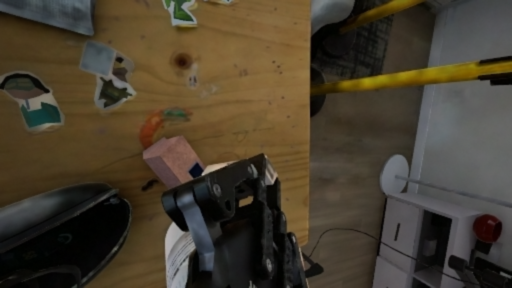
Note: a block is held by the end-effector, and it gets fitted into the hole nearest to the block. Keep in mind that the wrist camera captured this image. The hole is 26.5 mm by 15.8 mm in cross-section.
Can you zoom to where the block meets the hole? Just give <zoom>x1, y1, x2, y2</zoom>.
<zoom>180, 100, 300, 220</zoom>
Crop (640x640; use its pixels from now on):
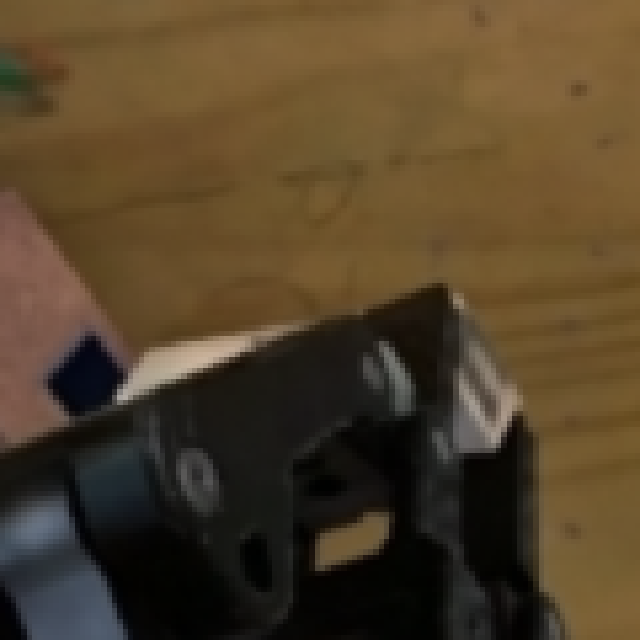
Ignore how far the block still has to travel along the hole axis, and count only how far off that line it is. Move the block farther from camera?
No
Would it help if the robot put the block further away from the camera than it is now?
No
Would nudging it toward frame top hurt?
No
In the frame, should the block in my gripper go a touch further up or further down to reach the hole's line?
up
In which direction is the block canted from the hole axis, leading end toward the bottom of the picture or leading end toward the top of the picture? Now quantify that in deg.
down, 1°
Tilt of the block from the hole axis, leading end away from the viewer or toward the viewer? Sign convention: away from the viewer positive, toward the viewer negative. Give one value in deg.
-2
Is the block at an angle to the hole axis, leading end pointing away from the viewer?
no
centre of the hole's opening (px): [105, 404]
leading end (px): [165, 417]
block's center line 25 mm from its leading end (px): [257, 404]
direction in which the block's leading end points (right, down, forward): [-0.82, 0.18, 0.55]
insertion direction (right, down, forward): [-0.80, 0.15, 0.59]
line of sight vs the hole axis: 39°
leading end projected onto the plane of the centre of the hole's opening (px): [119, 421]
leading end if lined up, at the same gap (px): [151, 399]
